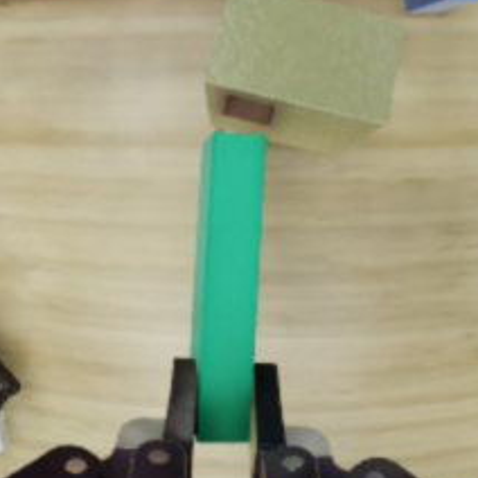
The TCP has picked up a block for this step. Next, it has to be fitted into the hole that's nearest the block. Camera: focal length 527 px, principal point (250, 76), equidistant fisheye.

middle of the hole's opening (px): (247, 110)
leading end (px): (231, 139)
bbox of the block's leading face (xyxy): [202, 130, 266, 147]
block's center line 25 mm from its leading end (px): (226, 222)
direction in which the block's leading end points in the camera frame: [0.05, -0.96, 0.26]
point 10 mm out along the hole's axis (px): (239, 141)
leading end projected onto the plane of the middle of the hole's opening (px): (239, 108)
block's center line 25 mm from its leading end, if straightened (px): (211, 219)

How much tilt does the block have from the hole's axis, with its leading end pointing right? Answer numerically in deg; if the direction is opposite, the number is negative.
-10

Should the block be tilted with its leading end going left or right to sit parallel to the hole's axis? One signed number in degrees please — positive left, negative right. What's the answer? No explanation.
-10

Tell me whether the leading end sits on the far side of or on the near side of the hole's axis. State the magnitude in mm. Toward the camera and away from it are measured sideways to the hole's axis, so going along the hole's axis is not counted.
Unclear from this view: somewhere between 12.0 mm to the near side and 2.0 mm to the far side. A closer look or another angle would help.

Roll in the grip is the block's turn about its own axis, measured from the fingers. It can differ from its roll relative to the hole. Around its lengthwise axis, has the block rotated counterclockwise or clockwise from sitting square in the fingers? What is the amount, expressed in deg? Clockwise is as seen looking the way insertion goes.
8 deg clockwise

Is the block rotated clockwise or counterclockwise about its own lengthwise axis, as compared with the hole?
clockwise
